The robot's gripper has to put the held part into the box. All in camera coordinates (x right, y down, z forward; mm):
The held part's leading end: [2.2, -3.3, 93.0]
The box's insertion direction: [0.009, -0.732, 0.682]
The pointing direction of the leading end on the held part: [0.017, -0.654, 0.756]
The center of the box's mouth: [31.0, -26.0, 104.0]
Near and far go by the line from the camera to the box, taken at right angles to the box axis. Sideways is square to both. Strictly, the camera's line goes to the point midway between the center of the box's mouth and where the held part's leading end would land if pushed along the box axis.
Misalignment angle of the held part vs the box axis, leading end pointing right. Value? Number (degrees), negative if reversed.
-1

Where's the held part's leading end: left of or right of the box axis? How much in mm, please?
Left, 30 mm

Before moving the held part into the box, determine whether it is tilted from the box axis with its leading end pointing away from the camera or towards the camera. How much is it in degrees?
Away, 6°
